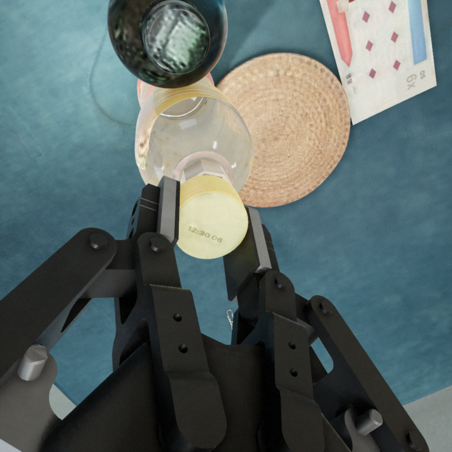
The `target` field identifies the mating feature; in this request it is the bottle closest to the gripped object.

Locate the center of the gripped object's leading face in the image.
(204, 208)
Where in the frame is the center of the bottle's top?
(207, 194)
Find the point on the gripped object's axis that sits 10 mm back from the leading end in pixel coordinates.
(208, 219)
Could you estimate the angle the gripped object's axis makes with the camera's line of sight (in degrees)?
27
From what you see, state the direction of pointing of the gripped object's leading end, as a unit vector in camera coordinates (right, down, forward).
[-0.19, -0.47, 0.86]
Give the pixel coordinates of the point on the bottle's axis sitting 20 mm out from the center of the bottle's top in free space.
(214, 215)
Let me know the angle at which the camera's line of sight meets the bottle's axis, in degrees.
28
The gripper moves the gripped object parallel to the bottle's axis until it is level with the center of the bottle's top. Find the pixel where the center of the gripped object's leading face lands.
(198, 185)
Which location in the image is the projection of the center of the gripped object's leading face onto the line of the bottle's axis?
(215, 218)
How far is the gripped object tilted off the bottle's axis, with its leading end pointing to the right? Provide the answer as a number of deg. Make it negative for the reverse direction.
-1
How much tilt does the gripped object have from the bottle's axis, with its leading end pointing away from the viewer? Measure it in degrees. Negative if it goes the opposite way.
+2
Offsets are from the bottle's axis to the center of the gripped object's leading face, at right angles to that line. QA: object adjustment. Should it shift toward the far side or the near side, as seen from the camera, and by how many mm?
Far side, 6.3 mm
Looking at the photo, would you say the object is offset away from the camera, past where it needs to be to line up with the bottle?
No
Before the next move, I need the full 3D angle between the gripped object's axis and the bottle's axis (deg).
3
